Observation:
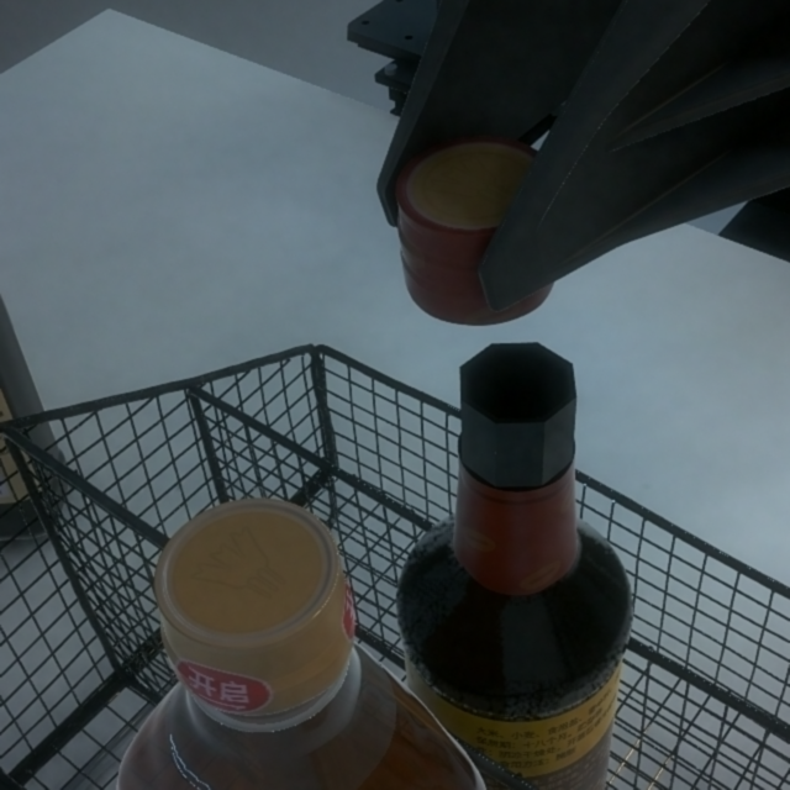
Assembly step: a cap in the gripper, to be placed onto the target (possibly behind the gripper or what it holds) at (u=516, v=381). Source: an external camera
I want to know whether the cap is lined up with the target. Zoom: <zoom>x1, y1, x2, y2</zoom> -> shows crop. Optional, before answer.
<zoom>250, 20, 670, 440</zoom>
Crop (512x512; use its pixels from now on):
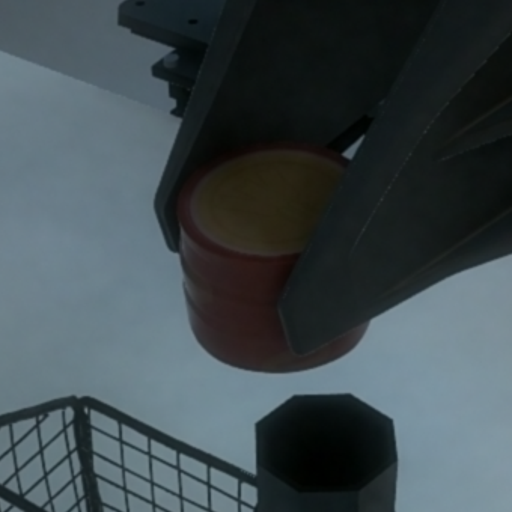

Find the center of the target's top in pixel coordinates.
(324, 441)

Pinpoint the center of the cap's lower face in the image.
(280, 315)

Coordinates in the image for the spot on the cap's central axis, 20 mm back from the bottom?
(276, 222)

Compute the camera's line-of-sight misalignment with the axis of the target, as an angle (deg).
45 degrees

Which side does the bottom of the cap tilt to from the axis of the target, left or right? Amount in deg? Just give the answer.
right, 1 degree

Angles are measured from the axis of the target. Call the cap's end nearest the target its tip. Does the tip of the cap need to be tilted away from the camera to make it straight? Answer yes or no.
no

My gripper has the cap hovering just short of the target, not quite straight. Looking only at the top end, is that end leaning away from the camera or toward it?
Toward the camera.

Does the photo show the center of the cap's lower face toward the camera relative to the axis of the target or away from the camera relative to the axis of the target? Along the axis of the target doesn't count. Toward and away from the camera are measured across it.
away

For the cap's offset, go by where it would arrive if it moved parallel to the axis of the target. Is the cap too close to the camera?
No.

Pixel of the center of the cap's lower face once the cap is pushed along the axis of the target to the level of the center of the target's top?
(282, 425)

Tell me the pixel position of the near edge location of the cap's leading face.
(279, 381)

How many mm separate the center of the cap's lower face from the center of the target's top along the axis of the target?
26.0 mm

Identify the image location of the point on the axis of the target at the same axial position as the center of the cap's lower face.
(326, 331)
